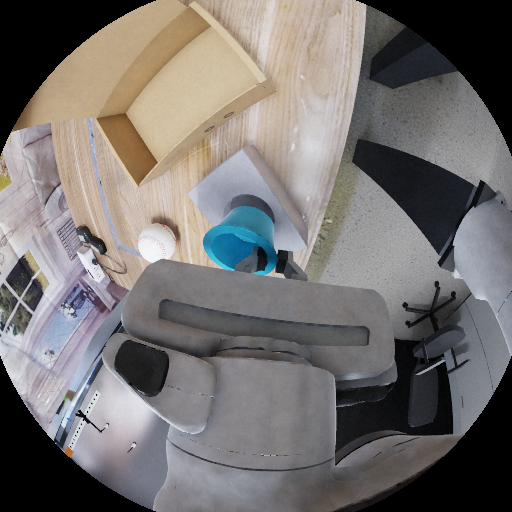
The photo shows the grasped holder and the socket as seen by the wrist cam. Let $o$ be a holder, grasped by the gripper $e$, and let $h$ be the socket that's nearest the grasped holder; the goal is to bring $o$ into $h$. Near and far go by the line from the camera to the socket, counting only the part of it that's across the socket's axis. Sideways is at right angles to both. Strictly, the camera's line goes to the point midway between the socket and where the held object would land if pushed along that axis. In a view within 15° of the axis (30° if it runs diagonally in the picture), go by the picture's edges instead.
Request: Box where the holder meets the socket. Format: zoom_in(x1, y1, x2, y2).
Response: zoom_in(220, 160, 340, 280)
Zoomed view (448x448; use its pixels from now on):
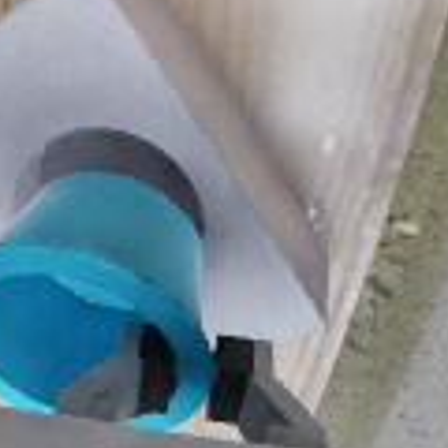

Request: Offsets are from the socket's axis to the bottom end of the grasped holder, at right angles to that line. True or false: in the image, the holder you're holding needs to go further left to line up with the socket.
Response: True

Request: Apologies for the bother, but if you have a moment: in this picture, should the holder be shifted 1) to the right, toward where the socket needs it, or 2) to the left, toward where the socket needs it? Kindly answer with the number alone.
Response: 2

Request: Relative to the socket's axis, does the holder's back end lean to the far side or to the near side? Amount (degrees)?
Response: Far side, 12 degrees

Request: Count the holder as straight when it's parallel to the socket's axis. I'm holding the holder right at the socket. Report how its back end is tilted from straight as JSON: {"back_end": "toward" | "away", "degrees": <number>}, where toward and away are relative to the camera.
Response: {"back_end": "away", "degrees": 12}

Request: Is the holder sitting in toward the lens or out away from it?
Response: in

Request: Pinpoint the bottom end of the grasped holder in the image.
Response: (112, 245)

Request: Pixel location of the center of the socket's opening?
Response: (105, 221)

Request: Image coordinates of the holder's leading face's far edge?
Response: (80, 294)

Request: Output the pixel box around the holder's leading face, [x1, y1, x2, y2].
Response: [26, 171, 202, 307]

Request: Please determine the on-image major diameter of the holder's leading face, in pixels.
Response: 183 px

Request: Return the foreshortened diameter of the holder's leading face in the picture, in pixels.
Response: 127 px

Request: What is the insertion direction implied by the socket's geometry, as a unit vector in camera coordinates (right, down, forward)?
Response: [0.24, -0.61, 0.75]

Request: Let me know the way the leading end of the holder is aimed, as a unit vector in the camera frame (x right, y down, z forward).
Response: [0.25, -0.77, 0.59]

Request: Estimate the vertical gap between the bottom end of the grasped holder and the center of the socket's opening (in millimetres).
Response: 20 mm

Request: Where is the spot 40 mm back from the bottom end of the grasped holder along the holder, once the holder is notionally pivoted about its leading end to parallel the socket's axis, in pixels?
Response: (70, 322)

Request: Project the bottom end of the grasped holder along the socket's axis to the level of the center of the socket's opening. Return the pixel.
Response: (128, 215)
